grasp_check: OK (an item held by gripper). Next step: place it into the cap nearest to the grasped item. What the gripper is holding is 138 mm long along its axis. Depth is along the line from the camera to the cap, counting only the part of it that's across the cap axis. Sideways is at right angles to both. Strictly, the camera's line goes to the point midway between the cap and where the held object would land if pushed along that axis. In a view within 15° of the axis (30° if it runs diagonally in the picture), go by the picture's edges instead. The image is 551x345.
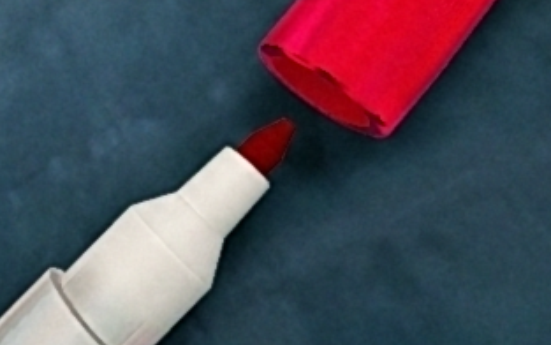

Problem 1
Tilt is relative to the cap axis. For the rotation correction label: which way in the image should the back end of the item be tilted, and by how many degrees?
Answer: Right, 4°
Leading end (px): (290, 122)
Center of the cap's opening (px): (318, 91)
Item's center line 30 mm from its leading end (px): (109, 306)
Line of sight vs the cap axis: 76°
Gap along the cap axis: 5.0 mm
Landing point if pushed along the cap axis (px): (317, 90)
